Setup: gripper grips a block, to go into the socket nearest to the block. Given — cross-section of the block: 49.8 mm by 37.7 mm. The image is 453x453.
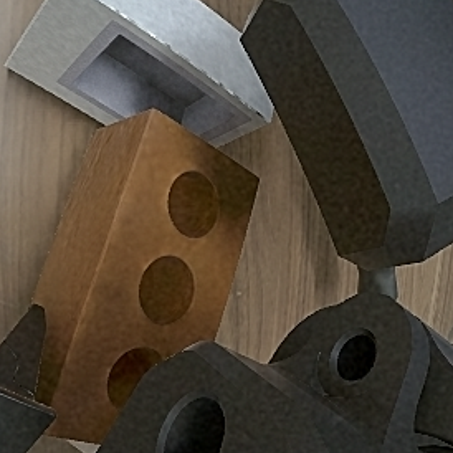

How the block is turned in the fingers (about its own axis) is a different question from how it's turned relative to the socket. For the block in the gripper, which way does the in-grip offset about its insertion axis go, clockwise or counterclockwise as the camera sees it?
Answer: clockwise

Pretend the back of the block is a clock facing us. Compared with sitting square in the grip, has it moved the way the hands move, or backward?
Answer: It has moved the way the hands move, 10°.

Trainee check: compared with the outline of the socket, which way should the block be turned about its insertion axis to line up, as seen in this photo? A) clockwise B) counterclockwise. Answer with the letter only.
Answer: B

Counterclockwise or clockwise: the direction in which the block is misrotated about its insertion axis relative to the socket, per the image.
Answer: clockwise

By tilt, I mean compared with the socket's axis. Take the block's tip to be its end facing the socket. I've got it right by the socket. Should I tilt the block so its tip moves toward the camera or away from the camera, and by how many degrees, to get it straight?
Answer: Tip away from the camera, 9°

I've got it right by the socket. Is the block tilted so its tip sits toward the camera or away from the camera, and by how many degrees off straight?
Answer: Tip toward the camera, 9°

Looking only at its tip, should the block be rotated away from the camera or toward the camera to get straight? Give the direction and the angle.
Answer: Away from the camera, 9°

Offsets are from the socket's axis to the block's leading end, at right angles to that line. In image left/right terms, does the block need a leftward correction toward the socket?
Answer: Yes

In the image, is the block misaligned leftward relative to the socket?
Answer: No

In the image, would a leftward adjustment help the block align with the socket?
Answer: Yes
